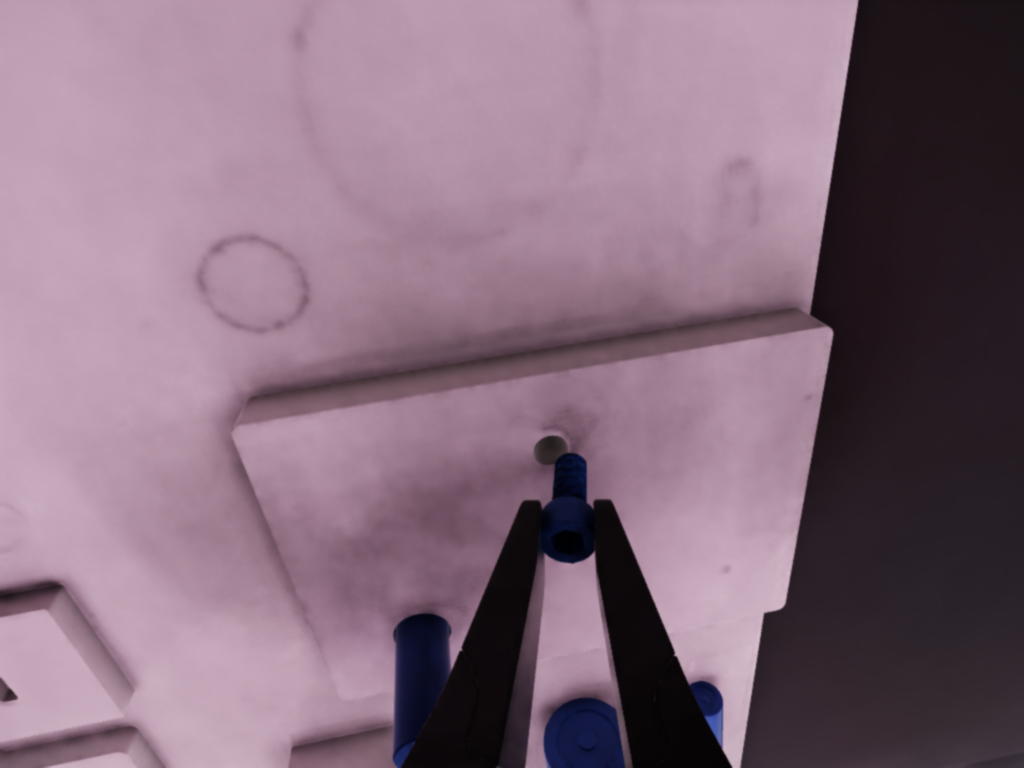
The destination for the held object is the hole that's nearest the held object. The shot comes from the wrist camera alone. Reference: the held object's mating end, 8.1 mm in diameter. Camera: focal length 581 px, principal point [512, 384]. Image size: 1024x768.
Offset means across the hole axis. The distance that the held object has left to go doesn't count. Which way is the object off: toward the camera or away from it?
Away from the camera, 3.8 mm.
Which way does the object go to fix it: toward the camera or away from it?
Toward the camera, 3.8 mm.
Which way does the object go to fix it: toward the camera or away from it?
Toward the camera, 3.8 mm.
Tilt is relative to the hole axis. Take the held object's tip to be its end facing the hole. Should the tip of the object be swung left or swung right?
It should be swung left.
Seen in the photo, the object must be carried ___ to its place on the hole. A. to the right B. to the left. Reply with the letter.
B
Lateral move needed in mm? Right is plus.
-3.5 mm
